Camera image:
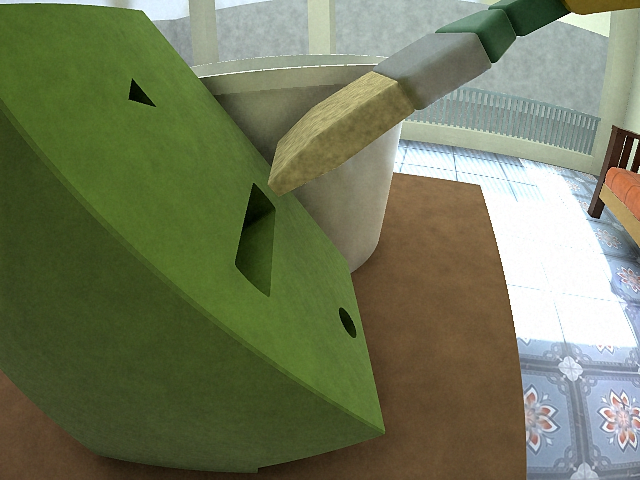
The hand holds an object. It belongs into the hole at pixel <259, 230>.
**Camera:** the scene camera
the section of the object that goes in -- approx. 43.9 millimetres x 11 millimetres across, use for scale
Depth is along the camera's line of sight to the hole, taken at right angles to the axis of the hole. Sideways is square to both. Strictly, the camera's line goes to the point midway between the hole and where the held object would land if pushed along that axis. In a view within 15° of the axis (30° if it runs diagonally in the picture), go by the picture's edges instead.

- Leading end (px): (277, 164)
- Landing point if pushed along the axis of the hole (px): (257, 178)
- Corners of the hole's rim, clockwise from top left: (253, 181), (275, 207), (269, 300), (233, 267)
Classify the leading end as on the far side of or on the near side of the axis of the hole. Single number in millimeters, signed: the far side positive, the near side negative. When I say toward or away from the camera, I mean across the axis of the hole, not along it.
24.3
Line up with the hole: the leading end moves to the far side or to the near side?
Near side
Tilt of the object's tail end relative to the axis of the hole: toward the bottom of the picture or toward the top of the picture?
Up
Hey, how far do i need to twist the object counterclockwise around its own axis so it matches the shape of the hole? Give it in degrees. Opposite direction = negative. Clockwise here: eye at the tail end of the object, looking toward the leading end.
2
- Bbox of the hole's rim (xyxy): [233, 181, 275, 300]
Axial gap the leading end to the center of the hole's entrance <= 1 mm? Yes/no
No
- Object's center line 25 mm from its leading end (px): (337, 122)
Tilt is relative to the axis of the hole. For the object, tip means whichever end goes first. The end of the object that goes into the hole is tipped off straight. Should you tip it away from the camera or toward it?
toward
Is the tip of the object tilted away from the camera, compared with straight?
Yes
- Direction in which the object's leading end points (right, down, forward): [-0.81, 0.51, 0.30]
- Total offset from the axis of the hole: 27.8 mm
